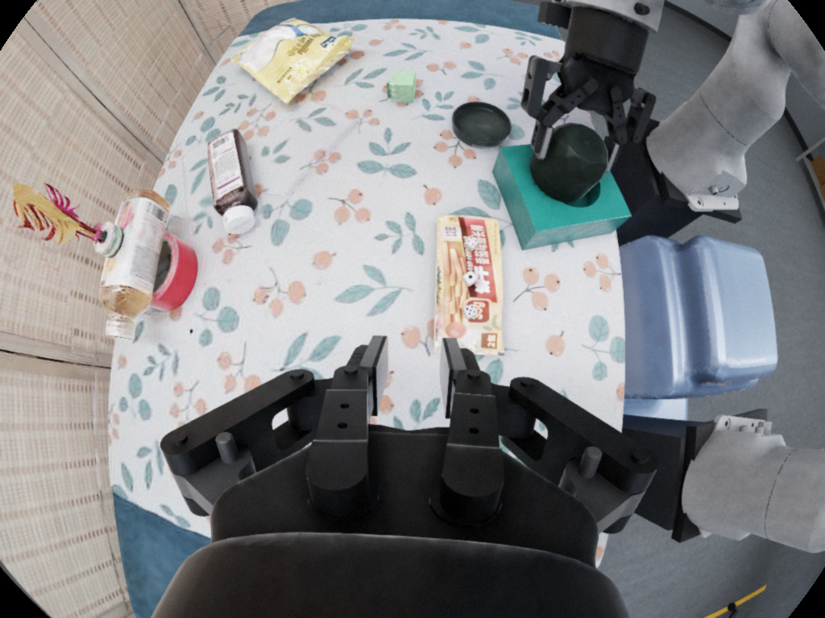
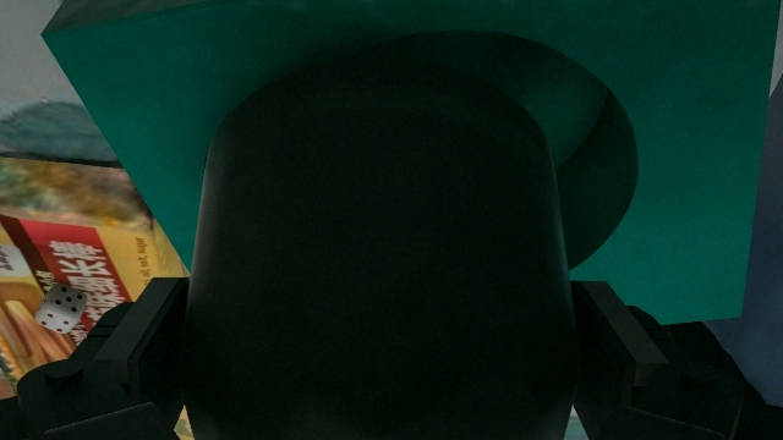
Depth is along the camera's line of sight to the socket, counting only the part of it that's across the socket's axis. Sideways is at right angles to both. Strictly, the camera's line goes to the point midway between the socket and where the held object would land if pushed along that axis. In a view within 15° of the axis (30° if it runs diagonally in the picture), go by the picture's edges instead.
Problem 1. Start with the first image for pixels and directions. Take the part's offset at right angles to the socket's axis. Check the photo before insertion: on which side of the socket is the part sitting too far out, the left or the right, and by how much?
The left, 14 mm

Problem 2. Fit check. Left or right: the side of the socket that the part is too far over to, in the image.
Left

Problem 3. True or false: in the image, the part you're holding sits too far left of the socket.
True

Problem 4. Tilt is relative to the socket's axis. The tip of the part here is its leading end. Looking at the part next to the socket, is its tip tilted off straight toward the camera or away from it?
Its tip is tilted off away from the camera.

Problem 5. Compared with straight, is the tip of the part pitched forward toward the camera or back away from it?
The tip is pitched back away from the camera.

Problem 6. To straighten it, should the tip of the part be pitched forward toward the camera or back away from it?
The tip should be pitched forward toward the camera.

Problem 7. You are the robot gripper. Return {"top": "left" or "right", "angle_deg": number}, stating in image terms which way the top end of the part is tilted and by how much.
{"top": "right", "angle_deg": 6}
